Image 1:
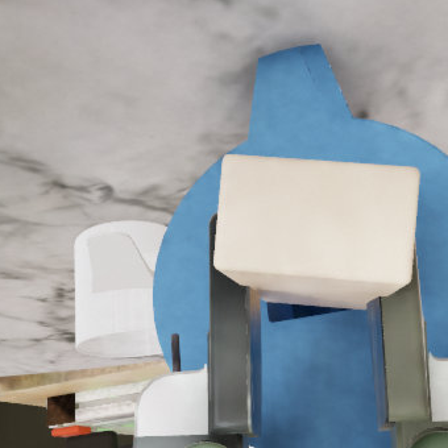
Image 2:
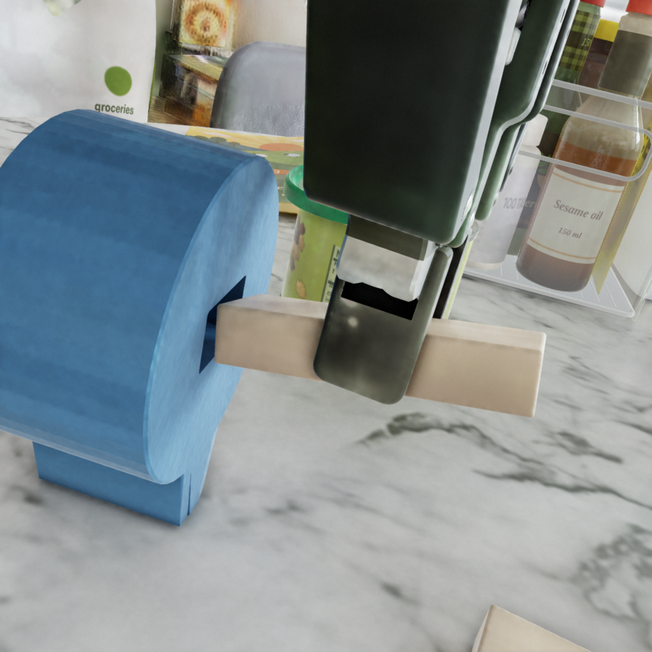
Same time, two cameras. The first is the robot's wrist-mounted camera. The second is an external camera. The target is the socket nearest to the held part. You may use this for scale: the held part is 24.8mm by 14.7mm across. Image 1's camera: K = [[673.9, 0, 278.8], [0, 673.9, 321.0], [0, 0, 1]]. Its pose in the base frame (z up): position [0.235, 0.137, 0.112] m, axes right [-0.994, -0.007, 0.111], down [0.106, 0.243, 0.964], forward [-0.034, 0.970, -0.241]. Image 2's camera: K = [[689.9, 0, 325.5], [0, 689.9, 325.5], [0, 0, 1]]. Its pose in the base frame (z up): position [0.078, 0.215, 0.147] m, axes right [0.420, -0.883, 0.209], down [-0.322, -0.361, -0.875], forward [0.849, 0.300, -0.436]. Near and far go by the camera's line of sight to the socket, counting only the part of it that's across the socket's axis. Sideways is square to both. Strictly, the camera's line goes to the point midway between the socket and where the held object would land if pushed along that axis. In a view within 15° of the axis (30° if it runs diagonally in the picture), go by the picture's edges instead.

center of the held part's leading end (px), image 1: [317, 275]
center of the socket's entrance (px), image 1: [320, 279]
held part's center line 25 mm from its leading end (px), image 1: [317, 263]
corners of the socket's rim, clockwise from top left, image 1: [260, 255], [371, 234], [383, 304], [268, 323]
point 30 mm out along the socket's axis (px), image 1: [298, 237]
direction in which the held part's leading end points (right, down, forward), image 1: [0.06, 0.03, 1.00]
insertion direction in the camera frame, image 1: [0.20, 0.22, 0.96]
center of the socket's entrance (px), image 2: [223, 322]
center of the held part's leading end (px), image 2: [237, 326]
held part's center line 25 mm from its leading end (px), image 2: [328, 340]
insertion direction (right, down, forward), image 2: [-0.95, -0.29, 0.12]
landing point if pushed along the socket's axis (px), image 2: [223, 322]
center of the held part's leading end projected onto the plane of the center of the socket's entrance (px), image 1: [320, 279]
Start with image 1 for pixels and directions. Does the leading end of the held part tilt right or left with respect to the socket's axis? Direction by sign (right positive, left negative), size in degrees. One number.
-2
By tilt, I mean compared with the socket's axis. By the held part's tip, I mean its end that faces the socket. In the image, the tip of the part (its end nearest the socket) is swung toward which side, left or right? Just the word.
left
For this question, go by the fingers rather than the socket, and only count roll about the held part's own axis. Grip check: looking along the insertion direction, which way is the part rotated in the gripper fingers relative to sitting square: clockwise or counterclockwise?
Clockwise
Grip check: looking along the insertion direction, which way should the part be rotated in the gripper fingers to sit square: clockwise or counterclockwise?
Counterclockwise
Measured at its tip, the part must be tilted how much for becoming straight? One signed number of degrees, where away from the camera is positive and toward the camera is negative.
-14°
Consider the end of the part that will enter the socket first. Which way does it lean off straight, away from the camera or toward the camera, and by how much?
Away from the camera, 14°
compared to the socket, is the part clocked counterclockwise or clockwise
clockwise
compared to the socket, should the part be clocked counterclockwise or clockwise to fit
counterclockwise
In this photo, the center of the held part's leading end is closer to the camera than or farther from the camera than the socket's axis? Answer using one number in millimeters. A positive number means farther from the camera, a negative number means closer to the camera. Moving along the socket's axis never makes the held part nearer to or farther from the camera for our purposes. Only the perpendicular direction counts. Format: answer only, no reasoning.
-0.1
